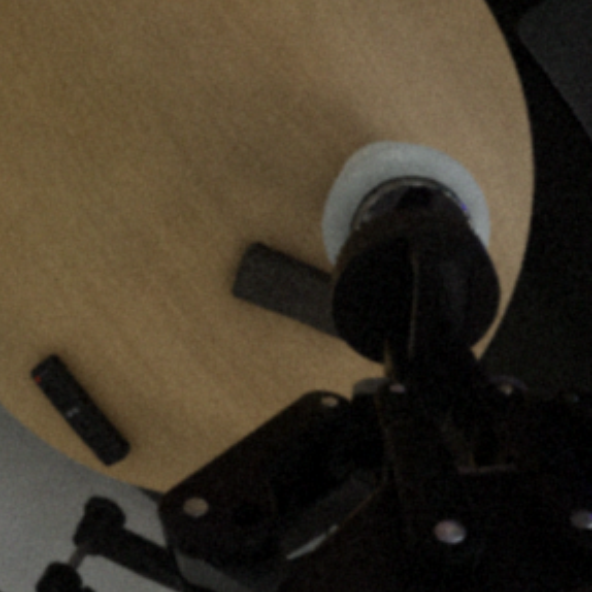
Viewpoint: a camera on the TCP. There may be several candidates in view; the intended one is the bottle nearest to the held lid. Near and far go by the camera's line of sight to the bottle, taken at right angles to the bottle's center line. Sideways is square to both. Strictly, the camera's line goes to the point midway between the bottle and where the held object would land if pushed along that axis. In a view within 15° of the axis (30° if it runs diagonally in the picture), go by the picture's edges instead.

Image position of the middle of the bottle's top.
(415, 244)
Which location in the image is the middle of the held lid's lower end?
(411, 277)
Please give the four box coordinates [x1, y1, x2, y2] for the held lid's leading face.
[332, 206, 488, 337]
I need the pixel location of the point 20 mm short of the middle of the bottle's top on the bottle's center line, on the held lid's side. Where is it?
(420, 255)
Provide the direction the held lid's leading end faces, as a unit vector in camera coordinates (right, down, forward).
[0.04, -0.64, 0.76]
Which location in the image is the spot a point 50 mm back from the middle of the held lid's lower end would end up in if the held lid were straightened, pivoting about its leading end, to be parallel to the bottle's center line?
(426, 321)
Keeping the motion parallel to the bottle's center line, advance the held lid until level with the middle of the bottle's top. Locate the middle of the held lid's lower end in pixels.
(407, 266)
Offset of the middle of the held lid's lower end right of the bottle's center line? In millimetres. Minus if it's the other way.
-7.1
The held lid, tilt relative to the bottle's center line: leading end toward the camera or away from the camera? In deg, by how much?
toward, 17°
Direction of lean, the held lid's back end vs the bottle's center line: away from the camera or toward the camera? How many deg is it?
away, 17°
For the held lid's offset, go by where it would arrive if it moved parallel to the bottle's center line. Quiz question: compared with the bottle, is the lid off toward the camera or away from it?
Away from it
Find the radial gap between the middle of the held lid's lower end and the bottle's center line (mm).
10.9 mm
